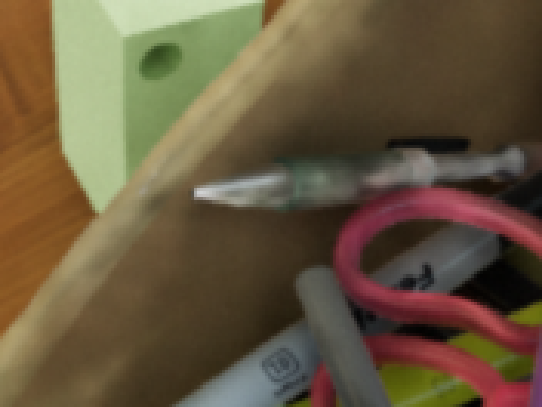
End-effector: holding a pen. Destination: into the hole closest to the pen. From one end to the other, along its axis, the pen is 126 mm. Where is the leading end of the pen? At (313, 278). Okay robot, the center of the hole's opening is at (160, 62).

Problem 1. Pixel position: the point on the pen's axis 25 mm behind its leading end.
(359, 389)
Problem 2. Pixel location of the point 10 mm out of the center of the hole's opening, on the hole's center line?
(179, 88)
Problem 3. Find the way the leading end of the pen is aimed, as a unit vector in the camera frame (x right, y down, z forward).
[-0.37, -0.74, 0.56]
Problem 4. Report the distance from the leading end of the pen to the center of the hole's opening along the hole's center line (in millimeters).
66 mm
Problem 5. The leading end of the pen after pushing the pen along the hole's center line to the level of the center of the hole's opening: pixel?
(163, 72)
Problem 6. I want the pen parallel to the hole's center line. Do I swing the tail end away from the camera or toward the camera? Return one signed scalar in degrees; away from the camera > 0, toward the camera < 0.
5
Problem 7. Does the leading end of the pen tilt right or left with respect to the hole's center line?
right
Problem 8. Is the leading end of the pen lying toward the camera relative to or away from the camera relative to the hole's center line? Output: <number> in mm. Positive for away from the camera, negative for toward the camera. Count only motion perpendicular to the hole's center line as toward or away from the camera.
3
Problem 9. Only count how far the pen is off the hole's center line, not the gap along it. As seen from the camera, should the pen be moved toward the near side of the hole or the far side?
near
